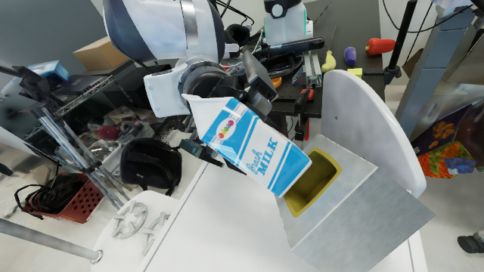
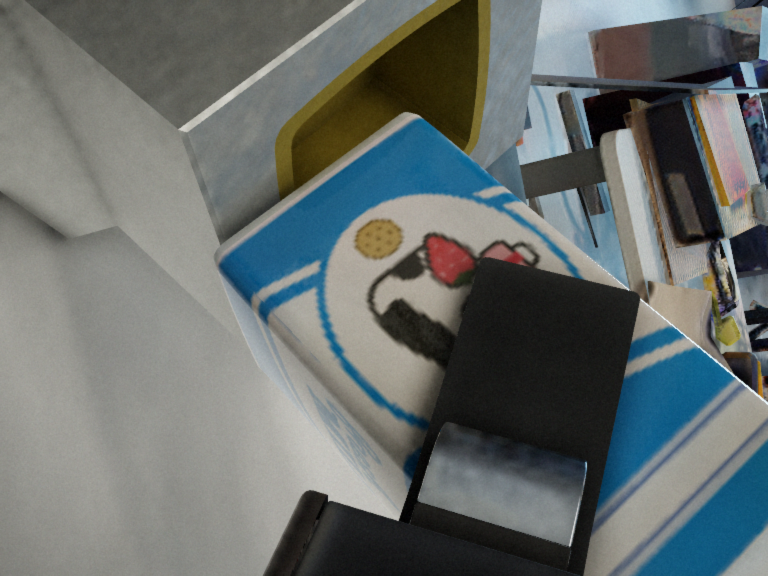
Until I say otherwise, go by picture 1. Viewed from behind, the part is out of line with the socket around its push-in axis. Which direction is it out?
Counterclockwise
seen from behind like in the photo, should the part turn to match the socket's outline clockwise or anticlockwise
clockwise
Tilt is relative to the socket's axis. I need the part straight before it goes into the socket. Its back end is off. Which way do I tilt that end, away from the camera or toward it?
Toward the camera.
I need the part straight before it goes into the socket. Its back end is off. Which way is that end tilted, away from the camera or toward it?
Away from the camera.
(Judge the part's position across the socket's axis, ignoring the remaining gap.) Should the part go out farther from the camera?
No
